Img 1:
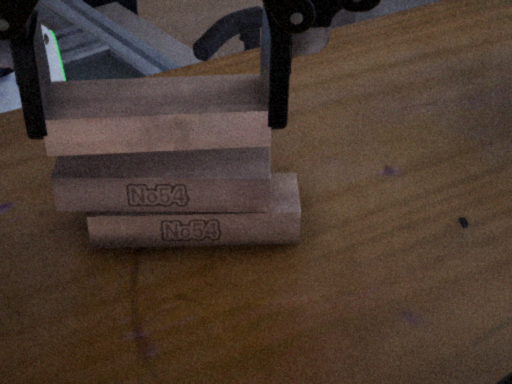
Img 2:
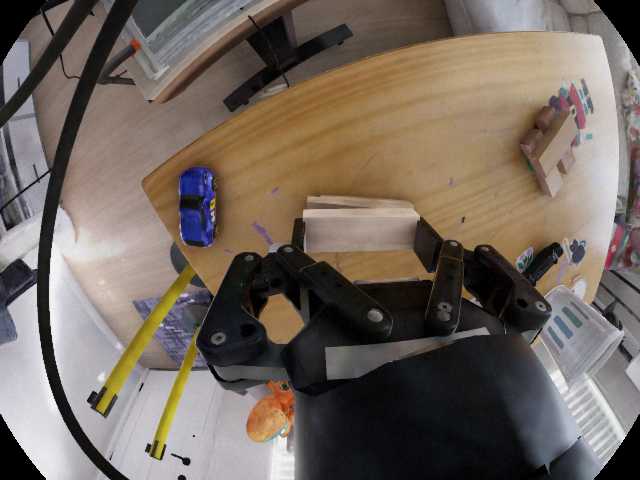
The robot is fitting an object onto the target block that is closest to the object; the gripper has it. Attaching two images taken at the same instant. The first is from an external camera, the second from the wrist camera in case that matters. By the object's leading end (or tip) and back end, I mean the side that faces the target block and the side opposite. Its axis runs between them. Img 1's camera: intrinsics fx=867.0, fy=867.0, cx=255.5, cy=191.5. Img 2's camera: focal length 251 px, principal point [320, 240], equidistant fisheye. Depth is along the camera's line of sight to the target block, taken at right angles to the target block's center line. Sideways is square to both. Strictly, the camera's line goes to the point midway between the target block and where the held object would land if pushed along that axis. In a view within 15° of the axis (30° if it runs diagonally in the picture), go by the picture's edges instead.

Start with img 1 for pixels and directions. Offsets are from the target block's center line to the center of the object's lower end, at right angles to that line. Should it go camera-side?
Yes.
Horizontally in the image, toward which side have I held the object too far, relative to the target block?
The left.
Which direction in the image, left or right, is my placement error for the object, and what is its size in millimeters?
Left, 1 mm
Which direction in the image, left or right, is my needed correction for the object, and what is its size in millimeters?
Right, 1 mm
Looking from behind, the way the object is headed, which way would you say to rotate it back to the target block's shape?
Clockwise.
